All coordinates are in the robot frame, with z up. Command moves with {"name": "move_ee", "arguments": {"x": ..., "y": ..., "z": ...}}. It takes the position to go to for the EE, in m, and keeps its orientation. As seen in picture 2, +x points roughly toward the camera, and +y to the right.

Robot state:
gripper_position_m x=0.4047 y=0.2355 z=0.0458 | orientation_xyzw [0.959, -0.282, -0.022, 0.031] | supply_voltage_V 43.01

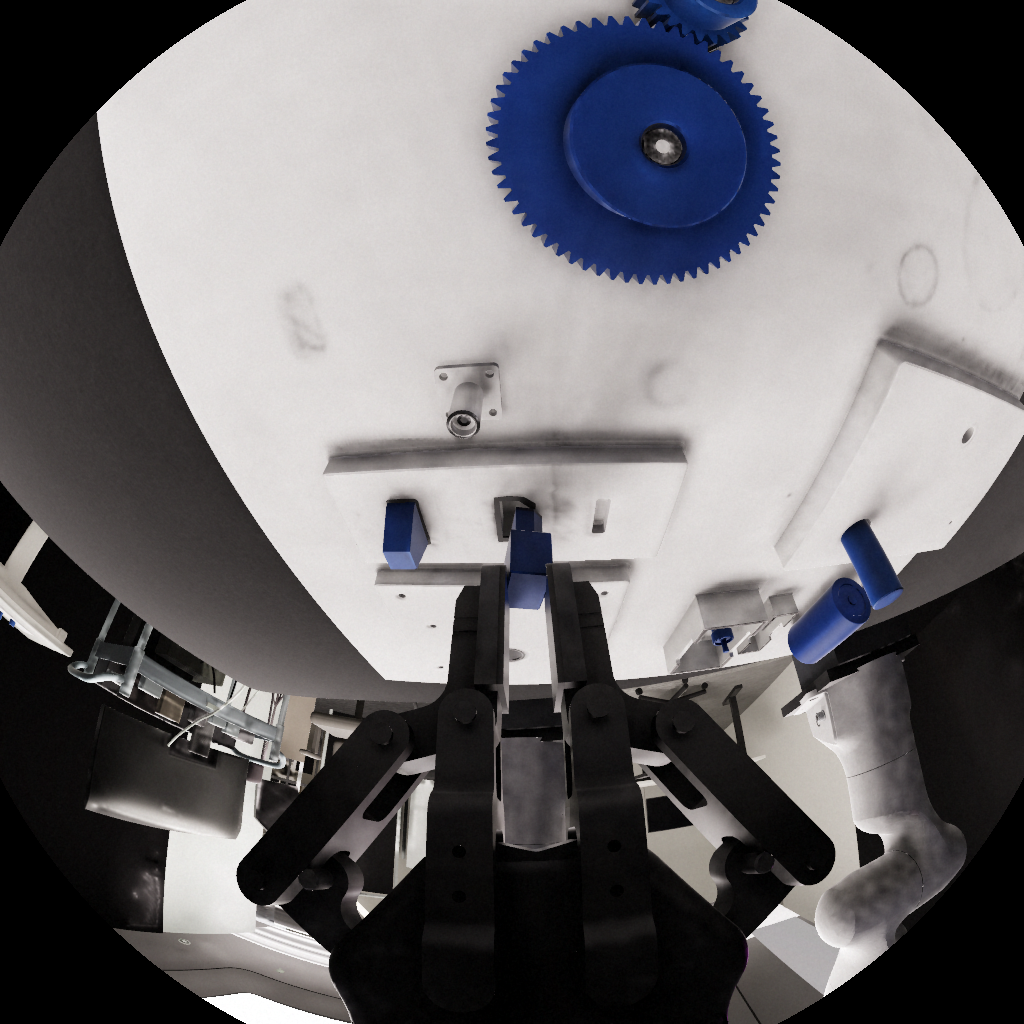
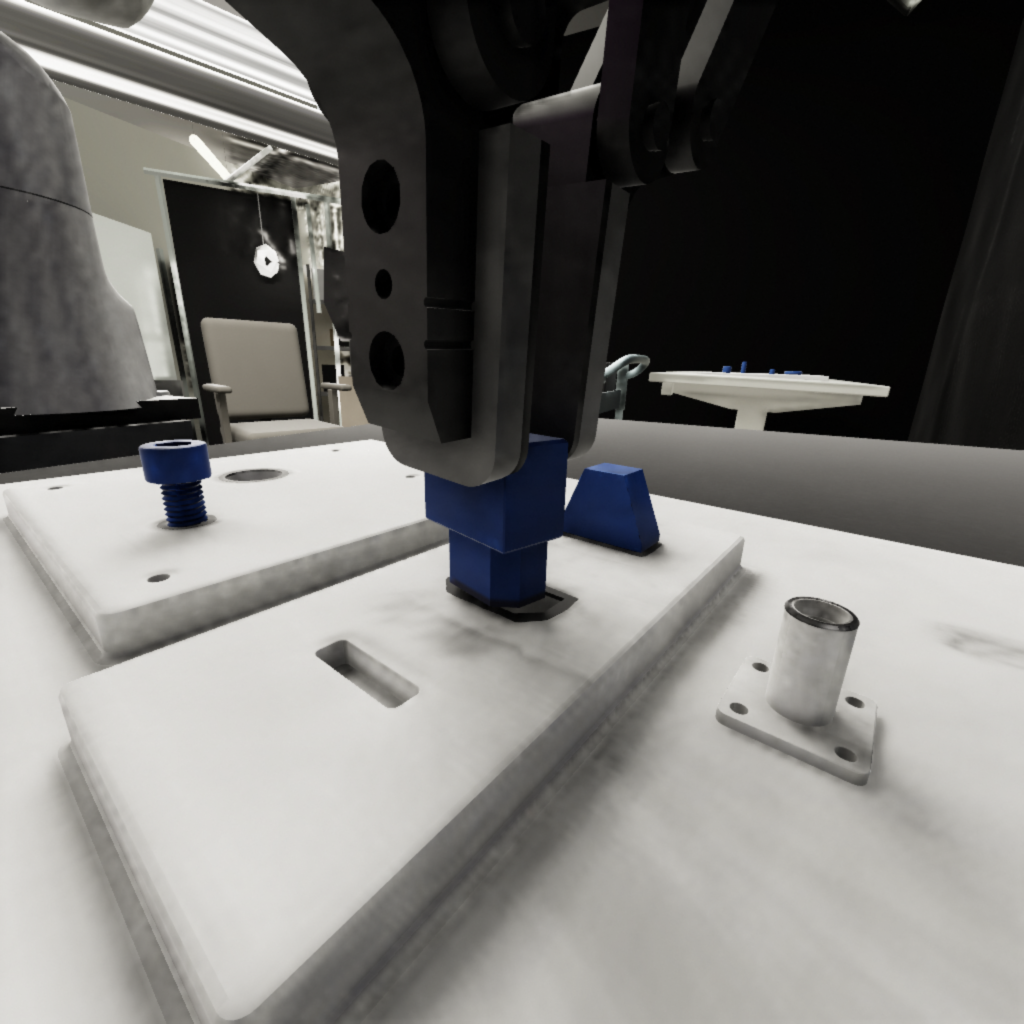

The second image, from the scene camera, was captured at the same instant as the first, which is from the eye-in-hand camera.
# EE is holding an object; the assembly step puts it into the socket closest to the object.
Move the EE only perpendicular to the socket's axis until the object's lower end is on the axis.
{"name": "move_ee", "arguments": {"x": 0.4023, "y": 0.2378, "z": 0.0458}}
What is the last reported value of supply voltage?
43.01 V
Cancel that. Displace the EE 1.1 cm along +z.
{"name": "move_ee", "arguments": {"x": 0.4047, "y": 0.2355, "z": 0.0568}}
